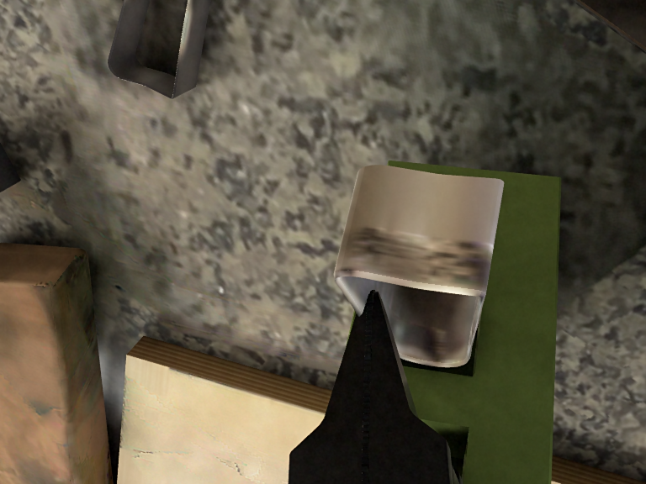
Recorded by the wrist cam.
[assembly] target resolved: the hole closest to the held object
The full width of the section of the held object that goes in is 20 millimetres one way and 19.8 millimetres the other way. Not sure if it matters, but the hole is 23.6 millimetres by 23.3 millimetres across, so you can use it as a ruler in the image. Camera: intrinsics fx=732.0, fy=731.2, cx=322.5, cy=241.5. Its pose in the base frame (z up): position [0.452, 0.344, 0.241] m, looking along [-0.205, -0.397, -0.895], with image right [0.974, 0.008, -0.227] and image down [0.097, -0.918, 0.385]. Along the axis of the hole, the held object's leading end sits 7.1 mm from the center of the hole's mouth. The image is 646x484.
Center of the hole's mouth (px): (428, 325)
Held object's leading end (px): (433, 323)
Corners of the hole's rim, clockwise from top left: (387, 279), (483, 292), (474, 377), (371, 361)
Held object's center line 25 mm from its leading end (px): (426, 288)
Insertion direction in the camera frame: [0.08, 0.61, 0.79]
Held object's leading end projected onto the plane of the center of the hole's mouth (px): (432, 339)
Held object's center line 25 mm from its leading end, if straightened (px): (438, 257)
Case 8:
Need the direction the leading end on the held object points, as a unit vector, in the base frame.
[0.04, -0.70, -0.71]
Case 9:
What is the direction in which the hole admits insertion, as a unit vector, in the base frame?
[-0.02, -0.87, -0.49]
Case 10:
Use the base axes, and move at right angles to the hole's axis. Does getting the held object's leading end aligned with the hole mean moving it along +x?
No
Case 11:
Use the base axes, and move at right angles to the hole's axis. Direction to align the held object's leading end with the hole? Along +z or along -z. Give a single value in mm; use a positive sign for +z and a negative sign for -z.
-3.1
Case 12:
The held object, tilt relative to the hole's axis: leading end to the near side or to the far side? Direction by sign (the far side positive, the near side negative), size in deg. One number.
16
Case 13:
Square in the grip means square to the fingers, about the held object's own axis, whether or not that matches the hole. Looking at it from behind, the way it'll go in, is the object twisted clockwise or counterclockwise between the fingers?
clockwise
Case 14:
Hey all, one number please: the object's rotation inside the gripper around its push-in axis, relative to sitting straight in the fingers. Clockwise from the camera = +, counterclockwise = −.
16°
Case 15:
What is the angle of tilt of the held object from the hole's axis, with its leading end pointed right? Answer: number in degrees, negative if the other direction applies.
4
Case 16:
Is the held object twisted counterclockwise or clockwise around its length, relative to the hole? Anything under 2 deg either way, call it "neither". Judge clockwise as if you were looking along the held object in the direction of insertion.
Clockwise
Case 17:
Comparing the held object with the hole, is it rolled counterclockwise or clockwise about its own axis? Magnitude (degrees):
3 deg clockwise
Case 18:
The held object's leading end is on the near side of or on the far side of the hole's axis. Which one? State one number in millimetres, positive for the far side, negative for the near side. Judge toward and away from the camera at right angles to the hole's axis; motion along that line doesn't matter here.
-3.6
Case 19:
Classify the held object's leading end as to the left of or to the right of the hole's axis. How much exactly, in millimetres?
1.0 mm right
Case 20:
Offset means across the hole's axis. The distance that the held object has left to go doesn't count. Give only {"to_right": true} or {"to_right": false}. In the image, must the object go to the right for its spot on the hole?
{"to_right": false}
